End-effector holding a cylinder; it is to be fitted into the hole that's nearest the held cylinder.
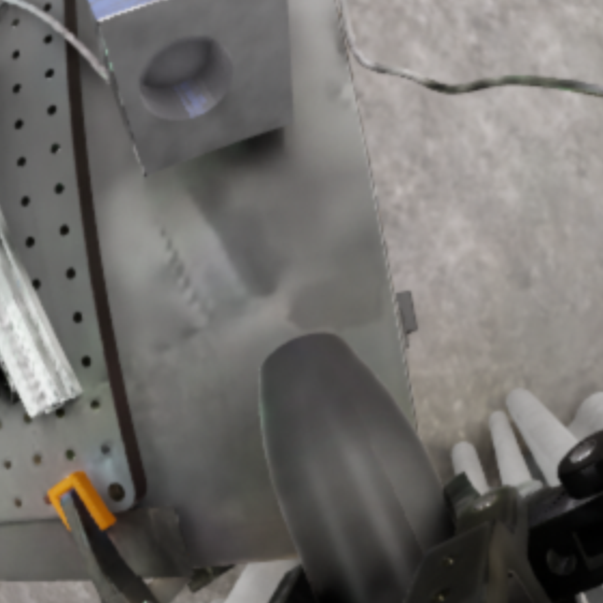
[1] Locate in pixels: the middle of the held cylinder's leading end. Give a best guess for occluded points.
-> [300, 356]
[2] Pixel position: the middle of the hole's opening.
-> [187, 79]
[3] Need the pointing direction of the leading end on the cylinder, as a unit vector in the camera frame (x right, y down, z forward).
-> [-0.38, -0.83, 0.41]
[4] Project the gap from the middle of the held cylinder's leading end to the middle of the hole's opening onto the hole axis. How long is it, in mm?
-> 146 mm
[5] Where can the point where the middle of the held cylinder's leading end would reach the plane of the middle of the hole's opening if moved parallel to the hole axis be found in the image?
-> [154, 83]
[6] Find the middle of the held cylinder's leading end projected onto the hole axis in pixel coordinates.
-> [346, 343]
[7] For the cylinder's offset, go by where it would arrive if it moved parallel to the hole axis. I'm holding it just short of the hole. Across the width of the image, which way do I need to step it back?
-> To the right.
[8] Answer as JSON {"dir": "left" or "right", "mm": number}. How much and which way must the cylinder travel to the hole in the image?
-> {"dir": "right", "mm": 13}
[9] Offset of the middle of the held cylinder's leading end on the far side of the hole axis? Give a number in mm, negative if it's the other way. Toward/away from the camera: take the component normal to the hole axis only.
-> -7
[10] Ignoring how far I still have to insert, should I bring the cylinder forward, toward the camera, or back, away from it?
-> I should bring it back.
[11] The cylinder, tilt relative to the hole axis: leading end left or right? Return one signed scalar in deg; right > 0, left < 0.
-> 5
